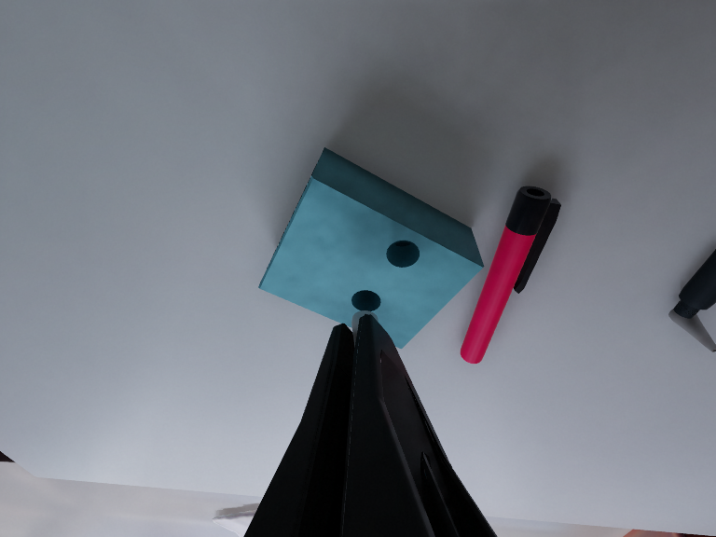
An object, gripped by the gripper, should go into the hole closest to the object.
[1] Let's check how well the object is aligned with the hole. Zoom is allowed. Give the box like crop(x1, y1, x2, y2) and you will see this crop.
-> crop(300, 250, 410, 360)
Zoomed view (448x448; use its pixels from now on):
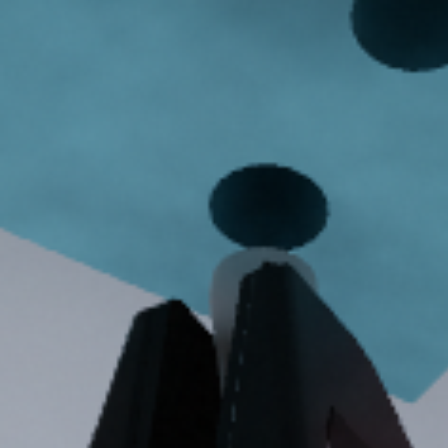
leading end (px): (264, 284)
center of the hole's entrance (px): (268, 209)
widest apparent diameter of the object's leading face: 107 px
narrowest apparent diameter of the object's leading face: 72 px
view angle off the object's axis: 47.4°
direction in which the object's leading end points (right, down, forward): [0.07, -0.63, 0.77]
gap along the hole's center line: 13 mm
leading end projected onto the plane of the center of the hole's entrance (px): (274, 165)
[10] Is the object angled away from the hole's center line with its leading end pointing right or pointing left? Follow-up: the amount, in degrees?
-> left, 0.7°
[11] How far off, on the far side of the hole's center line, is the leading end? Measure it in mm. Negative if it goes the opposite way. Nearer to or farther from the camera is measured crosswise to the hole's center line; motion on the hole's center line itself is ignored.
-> -5
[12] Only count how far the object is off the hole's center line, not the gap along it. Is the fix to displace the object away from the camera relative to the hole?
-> Yes
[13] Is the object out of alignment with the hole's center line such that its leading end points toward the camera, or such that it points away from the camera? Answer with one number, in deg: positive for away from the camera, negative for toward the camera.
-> -1.3
